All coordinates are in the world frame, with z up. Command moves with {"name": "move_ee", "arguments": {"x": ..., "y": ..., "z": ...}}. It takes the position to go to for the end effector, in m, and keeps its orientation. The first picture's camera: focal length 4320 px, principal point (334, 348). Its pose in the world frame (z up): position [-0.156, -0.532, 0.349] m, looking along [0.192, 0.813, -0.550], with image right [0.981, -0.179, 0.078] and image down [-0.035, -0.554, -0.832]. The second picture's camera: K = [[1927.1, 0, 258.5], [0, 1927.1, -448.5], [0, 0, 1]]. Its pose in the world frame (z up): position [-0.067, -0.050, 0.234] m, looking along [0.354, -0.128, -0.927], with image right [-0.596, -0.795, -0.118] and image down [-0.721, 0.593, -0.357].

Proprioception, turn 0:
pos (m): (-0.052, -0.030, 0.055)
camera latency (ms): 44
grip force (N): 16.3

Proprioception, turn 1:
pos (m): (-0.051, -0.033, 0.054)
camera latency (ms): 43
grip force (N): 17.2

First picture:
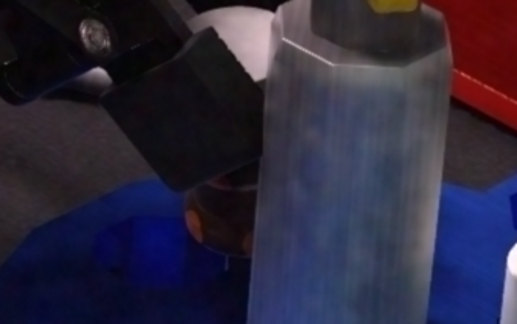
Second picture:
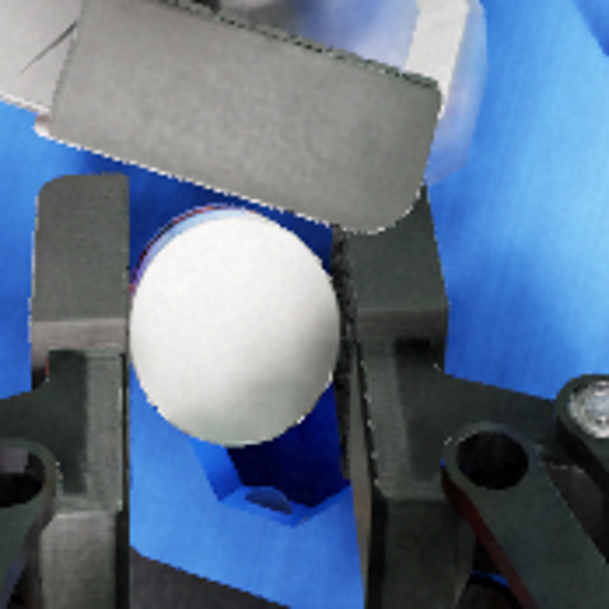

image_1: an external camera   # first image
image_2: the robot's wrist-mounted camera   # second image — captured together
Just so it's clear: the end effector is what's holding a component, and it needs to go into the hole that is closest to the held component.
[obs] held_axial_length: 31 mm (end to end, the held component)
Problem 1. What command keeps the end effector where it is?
{"name": "move_ee", "arguments": {"x": -0.051, "y": -0.033, "z": 0.054}}
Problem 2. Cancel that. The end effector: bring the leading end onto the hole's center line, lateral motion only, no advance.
{"name": "move_ee", "arguments": {"x": -0.063, "y": -0.031, "z": 0.054}}
